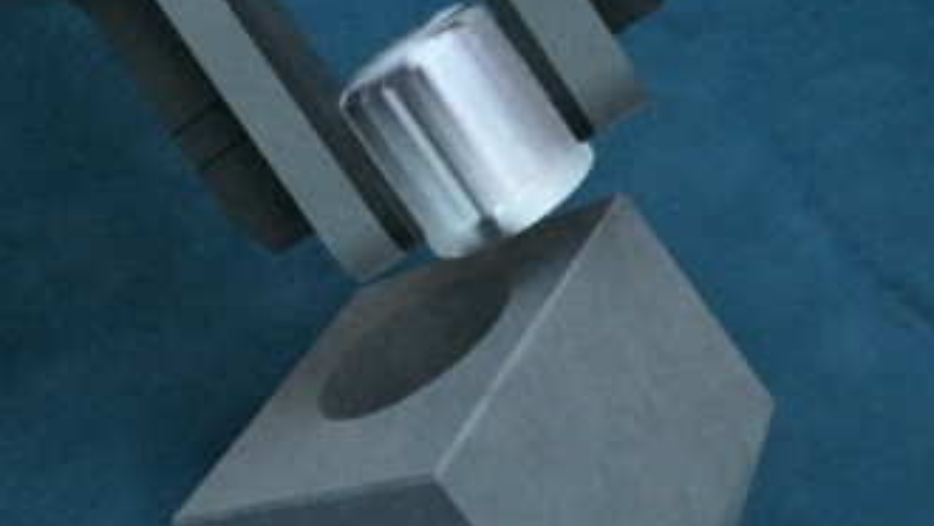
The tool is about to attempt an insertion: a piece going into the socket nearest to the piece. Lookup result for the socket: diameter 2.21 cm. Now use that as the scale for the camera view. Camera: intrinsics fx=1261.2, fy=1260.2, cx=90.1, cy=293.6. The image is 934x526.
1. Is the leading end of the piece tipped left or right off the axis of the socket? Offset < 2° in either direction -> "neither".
neither
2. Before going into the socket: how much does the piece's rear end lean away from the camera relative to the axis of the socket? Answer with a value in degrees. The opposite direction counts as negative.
-2.0
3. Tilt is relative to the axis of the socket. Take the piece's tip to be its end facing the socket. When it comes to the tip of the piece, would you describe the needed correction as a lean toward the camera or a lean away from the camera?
Toward
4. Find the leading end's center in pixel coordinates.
[510, 201]
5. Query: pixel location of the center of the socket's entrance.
[411, 345]
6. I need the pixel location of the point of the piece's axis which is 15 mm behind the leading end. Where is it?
[421, 75]
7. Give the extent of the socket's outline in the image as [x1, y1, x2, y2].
[318, 272, 511, 420]
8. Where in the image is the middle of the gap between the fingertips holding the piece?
[453, 120]
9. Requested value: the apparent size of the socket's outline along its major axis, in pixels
231 px
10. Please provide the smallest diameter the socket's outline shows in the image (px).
77 px
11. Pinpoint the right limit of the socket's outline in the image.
[508, 278]
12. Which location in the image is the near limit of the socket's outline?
[430, 382]
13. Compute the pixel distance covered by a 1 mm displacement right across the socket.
10.4
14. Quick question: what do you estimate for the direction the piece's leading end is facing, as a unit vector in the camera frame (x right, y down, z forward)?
[0.62, 0.76, 0.19]
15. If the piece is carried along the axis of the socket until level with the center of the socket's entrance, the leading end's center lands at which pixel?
[544, 246]
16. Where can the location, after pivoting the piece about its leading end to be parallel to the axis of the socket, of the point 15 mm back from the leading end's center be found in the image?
[418, 76]
